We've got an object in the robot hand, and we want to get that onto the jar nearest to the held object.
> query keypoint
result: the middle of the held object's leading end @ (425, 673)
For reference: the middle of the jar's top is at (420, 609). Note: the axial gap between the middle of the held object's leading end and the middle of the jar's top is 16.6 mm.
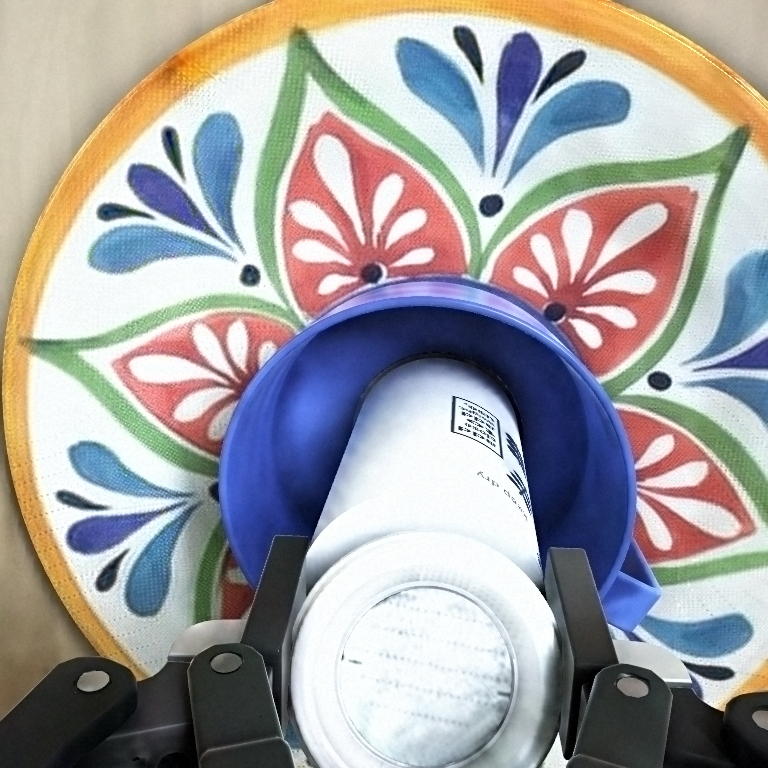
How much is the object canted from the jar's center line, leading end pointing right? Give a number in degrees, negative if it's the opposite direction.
-3
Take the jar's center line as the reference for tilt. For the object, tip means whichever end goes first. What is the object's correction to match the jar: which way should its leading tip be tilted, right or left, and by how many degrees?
Right, 3 degrees
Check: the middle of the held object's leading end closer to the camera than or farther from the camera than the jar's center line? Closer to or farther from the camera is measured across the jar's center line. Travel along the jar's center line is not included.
Farther
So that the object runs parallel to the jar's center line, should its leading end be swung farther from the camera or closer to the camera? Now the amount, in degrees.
22° closer
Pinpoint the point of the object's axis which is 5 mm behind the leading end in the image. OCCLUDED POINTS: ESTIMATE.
(426, 679)
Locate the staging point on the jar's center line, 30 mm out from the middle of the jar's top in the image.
(411, 703)
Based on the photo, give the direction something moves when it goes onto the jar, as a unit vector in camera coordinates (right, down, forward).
[0.08, -0.27, 0.96]
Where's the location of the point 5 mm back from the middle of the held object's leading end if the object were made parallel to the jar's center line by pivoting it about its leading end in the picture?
(424, 690)
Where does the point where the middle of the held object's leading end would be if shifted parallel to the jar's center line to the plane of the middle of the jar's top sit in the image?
(428, 624)
